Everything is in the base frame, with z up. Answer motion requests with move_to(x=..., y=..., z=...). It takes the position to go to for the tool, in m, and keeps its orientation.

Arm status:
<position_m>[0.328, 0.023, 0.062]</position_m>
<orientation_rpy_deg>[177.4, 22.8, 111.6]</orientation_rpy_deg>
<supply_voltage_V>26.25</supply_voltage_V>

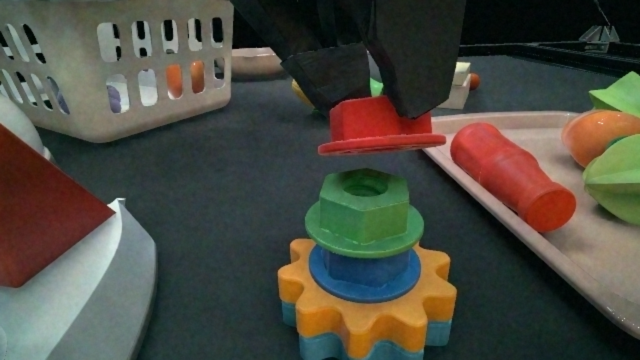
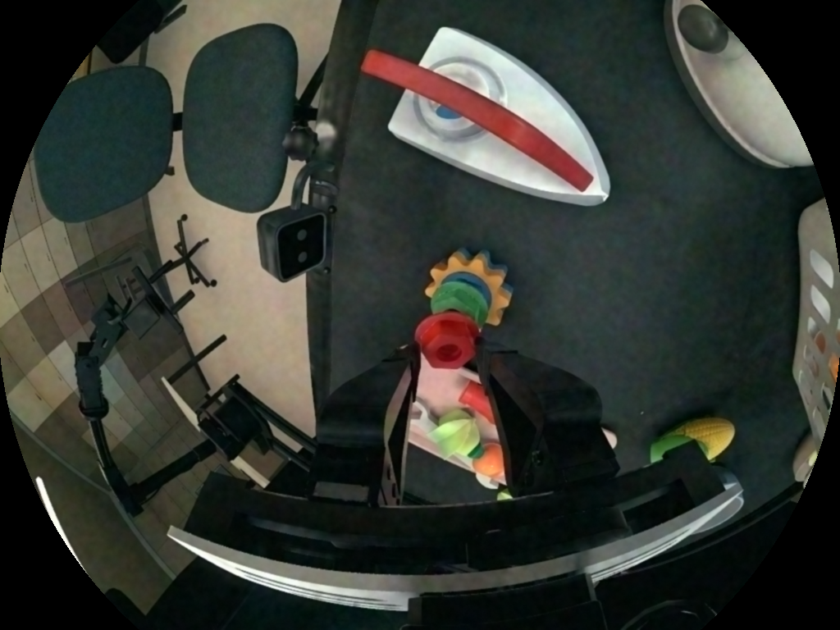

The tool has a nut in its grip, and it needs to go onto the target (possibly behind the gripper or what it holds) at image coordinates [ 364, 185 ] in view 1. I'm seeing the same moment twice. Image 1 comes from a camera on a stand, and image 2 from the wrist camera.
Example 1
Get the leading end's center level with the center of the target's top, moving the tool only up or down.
move_to(x=0.328, y=0.023, z=0.052)
